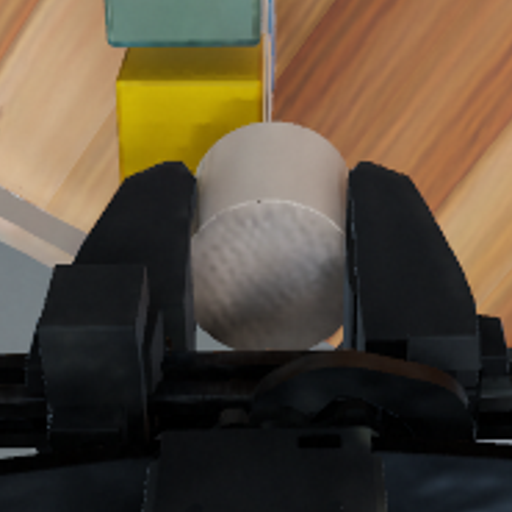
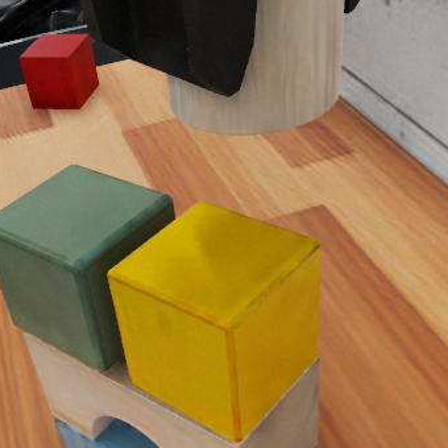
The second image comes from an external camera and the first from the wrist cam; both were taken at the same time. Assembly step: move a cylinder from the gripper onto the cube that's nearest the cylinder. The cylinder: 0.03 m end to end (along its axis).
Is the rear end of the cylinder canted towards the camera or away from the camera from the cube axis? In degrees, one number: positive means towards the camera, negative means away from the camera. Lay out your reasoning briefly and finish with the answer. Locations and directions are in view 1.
If it were straight, the cylinder would be seen about 27° from end-on
It's seen about 27° from end-on
Its rear end leans 27 - 27 = 0°
=> 0
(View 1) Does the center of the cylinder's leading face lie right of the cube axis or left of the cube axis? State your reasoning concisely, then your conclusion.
Leading end at [273, 194], cube at [190, 149]
Gap along the axis ≈ 22.2 mm
Pushed straight on, it lands at [275, 141]
Its miss has a component of 84.2 px right
Scale that way ≈ 5.19 px/mm
Offset = 84.2 / 5.19 = 16.2 mm
=> right
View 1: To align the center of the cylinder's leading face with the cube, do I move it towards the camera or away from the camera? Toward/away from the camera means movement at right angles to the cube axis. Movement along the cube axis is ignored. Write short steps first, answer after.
View 1: leading end at [273, 194], cube at [190, 149]
View 2: leading end at [253, 95], cube at [212, 254]
Let g be the gap along the axis, d the offset away from view 1's camera, and s the offset to the right in view 1
s ≈ 16.2 mm
In view 1 it looks 5.2 mm out along the axis: 0.43 g + 0.9 d - 0.07 s = 5.2
In view 2 it looks 26.0 mm out along the axis: 0.8 g - 0.44 d + 0.41 s = 26.0
Solving: g = 22.2 mm, d = -3.6 mm
=> away
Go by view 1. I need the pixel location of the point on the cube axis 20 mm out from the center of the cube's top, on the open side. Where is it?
[181, 196]
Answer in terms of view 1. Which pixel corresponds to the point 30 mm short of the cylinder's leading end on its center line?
[270, 281]
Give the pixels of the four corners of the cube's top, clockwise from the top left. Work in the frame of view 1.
[112, 80], [262, 82], [263, 214], [120, 213]
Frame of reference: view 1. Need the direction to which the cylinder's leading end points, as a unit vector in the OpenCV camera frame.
[-0.06, -0.43, 0.90]
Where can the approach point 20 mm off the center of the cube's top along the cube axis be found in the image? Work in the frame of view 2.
[202, 153]
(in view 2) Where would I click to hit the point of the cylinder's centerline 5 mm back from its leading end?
[252, 66]
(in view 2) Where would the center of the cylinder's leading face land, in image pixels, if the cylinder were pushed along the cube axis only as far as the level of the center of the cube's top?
[258, 206]
